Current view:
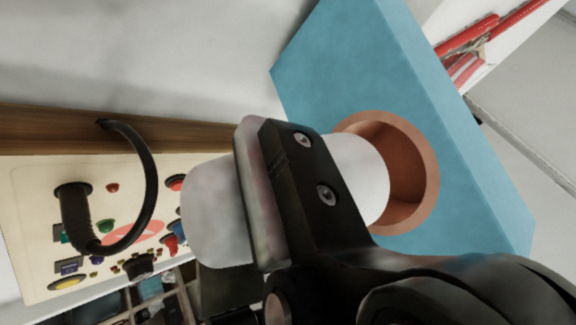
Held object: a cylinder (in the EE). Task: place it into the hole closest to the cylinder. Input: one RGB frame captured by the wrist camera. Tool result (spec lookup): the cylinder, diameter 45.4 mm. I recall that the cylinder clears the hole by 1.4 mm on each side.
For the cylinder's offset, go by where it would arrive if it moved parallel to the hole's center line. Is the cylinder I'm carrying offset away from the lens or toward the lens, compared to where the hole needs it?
It's offset away from the lens.
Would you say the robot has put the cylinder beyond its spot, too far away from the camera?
Yes
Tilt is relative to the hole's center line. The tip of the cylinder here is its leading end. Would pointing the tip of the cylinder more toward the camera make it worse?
No
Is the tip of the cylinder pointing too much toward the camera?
No
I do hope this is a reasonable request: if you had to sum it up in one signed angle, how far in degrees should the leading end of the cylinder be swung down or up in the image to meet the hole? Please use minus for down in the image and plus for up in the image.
+2.0°
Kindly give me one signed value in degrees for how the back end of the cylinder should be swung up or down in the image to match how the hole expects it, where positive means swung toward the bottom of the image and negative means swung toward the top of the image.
+2.0°
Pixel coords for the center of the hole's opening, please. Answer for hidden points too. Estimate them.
x=368, y=173
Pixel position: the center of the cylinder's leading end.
x=342, y=180
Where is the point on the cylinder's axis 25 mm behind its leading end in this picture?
x=306, y=189
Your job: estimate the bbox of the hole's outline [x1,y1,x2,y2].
[327, 120, 426, 225]
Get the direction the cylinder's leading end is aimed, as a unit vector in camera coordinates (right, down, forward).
[0.74, -0.08, 0.67]
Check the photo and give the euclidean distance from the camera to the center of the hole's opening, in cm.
11.0 cm
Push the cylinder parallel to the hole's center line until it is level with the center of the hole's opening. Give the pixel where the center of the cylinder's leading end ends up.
x=350, y=178
